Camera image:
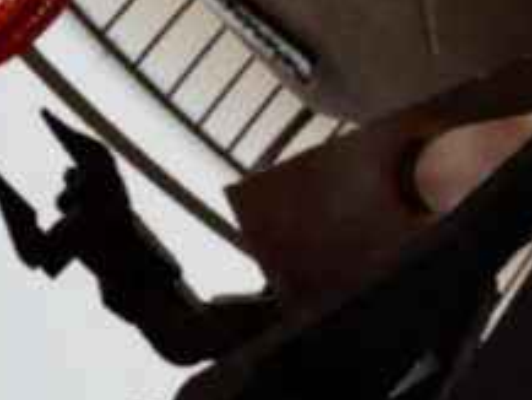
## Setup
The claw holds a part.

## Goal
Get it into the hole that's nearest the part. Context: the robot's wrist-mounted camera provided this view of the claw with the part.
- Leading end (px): (449, 175)
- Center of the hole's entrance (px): (438, 174)
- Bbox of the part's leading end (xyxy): [413, 136, 482, 213]
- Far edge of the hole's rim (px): (482, 173)
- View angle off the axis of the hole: 20°
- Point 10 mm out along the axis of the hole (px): (453, 174)
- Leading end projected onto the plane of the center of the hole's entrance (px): (445, 175)
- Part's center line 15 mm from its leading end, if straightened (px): (473, 174)

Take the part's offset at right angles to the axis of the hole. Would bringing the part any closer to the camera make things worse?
No

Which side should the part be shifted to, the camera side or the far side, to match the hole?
The camera side, 2 mm.

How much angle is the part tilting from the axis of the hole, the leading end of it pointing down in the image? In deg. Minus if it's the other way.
0

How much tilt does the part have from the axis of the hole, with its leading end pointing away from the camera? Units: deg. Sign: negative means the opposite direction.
-5

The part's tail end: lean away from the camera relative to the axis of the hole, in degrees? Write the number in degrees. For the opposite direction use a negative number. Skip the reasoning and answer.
5
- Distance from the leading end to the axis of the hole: 2 mm
